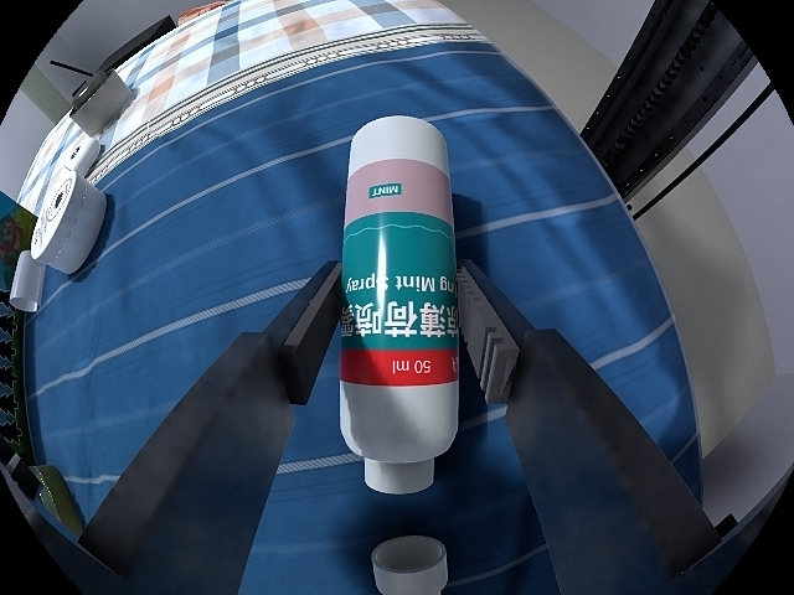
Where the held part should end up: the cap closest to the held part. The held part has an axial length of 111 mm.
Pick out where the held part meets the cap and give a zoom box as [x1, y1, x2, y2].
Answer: [110, 195, 510, 595]
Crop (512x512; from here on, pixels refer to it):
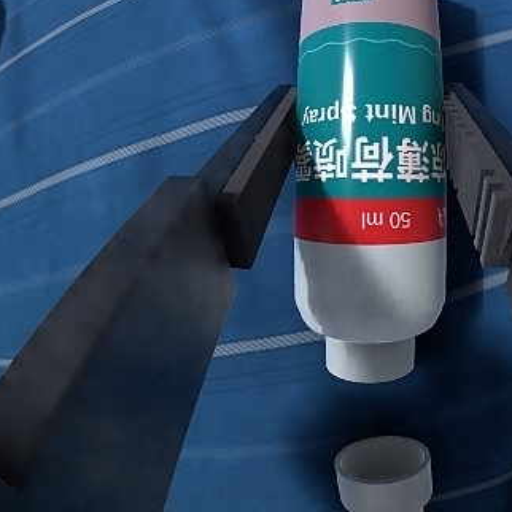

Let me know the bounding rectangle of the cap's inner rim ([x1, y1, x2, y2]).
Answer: [339, 438, 424, 481]

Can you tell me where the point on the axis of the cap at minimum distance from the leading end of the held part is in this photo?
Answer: [370, 361]

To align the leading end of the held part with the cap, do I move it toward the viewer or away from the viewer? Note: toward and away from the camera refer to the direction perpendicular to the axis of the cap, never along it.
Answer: away

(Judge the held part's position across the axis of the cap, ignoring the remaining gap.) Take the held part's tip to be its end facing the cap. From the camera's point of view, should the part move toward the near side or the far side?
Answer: Toward the far side.

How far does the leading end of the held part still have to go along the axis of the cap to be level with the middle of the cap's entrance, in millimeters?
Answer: 29.9 mm

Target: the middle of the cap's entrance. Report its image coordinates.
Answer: [382, 458]

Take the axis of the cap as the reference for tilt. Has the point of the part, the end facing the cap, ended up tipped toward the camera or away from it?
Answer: Away from it

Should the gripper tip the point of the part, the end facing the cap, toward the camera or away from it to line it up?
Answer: Toward the camera

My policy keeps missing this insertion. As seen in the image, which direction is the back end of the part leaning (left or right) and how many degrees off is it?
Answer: Right, 6 degrees

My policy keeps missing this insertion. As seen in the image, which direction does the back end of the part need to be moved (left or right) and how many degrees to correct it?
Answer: Left, 6 degrees

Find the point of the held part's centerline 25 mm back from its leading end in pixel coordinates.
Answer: [370, 264]

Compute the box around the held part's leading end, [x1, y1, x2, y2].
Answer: [326, 347, 413, 382]
